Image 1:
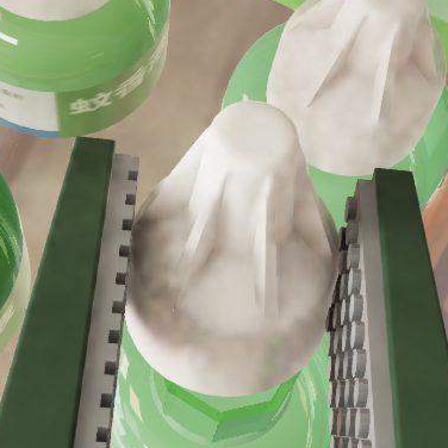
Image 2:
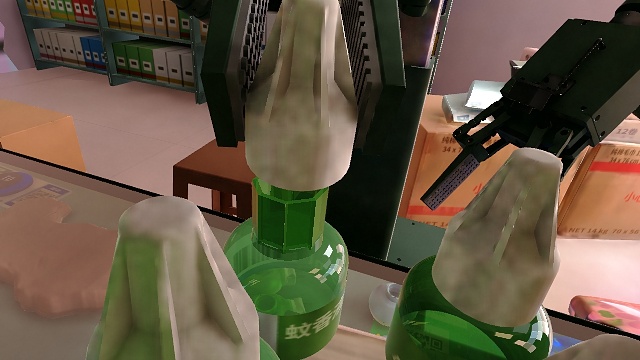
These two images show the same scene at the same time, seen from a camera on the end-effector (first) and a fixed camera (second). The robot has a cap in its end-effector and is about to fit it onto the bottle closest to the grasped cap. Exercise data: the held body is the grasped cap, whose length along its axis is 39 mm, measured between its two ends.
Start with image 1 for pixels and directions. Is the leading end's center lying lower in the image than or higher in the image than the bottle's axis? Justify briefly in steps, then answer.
Leading end at (226, 304), bottle at (231, 345)
Gap along the axis ≈ 10.3 mm
Pushed straight on, it lands at (221, 323)
Its miss has a component of 21.7 px toward the top of the picture
Scale that way ≈ 6.99 px/mm
Offset = 21.7 / 6.99 = 3.1 mm
Answer: higher
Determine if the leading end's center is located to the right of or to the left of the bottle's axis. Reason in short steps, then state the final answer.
Leading end at (226, 304), bottle at (231, 345)
Gap along the axis ≈ 10.3 mm
Pushed straight on, it lands at (221, 323)
Its miss has a component of 11.1 px to the left
Scale that way ≈ 7.17 px/mm
Offset = 11.1 / 7.17 = 1.5 mm
Answer: left
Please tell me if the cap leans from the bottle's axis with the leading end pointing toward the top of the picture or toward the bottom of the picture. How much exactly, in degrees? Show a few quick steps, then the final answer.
Leading end at (226, 304)
30 mm back along its center line: (247, 179)
If it were straight, that would be at (245, 234)
The difference has a component of 58.3 px toward the top of the picture
At about 8.3 px/mm, that's 58.3 / 8.3 = 7.0 mm
Its upper end leans asin(7.0 / 30) = 13° that way, so its leading end points toward the bottom of the picture
Answer: down, 13 degrees
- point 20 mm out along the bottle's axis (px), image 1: (243, 308)
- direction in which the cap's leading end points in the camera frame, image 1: [-0.14, 0.55, 0.82]
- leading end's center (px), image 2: (298, 155)
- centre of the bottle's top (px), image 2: (290, 183)
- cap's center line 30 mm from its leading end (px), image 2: (308, 41)
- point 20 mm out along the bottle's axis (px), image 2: (294, 115)
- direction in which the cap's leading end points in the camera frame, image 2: [-0.11, 0.73, 0.68]
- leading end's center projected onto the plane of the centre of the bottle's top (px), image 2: (296, 189)
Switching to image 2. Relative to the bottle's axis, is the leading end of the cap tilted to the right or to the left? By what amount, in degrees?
left, 1 degree
